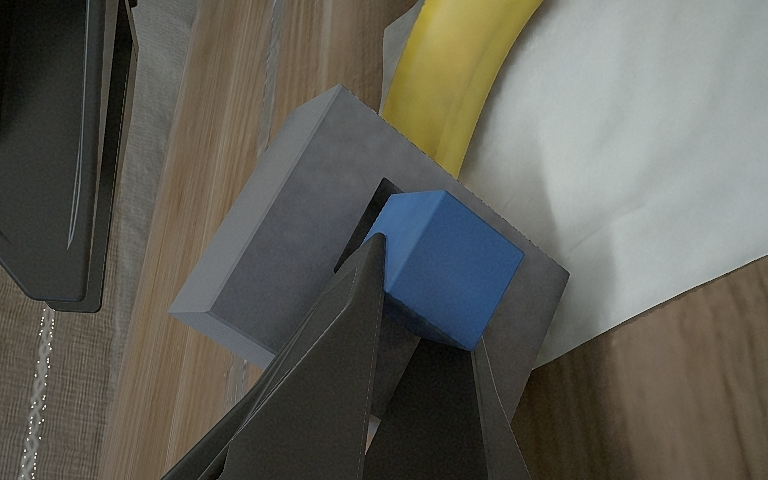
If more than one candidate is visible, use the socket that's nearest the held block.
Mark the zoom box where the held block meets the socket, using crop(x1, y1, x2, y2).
crop(170, 140, 500, 470)
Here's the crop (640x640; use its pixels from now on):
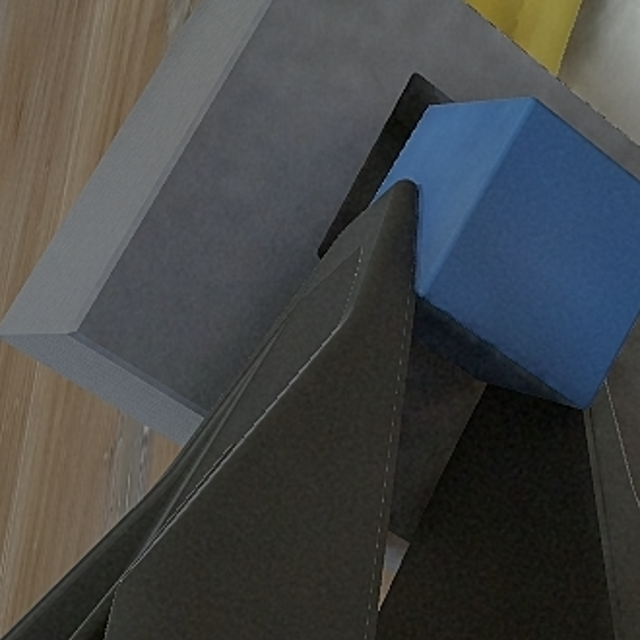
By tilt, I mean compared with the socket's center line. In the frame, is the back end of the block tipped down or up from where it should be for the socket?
down
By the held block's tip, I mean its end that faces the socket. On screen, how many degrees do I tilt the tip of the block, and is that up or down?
6°, down
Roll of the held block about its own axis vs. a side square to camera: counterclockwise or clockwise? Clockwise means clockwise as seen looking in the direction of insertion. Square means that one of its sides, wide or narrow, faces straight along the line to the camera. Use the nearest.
clockwise
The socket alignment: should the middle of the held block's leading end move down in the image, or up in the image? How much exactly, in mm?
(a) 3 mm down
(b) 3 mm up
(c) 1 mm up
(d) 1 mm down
b
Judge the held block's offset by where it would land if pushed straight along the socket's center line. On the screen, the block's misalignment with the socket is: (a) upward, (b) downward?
(b) downward
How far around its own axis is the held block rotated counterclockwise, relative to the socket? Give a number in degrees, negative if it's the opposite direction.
0
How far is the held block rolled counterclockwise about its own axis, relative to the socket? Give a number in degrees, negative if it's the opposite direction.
0
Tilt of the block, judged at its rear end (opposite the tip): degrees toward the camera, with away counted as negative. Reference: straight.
6°
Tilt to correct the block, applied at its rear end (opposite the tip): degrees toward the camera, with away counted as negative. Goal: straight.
-6°
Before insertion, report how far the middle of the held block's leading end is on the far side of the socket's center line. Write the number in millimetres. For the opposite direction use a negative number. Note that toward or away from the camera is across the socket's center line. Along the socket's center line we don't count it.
-1
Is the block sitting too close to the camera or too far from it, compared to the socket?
Too close
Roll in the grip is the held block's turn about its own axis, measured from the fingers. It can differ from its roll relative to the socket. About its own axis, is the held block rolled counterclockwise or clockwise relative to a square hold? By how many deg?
clockwise, 1 degree
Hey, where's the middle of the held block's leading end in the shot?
[454, 244]
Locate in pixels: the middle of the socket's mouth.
[447, 220]
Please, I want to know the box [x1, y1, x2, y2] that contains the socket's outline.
[314, 70, 566, 370]
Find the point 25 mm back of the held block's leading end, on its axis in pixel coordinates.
[559, 255]
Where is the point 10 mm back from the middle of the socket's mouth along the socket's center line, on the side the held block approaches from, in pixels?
[491, 214]
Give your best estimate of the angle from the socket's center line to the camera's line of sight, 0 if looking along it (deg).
33 degrees
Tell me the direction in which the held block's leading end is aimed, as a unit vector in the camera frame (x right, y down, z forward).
[-0.44, -0.02, 0.90]
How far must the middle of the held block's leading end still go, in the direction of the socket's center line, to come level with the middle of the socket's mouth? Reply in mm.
2 mm
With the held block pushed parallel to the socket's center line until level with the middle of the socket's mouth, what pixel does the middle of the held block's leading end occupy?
[444, 245]
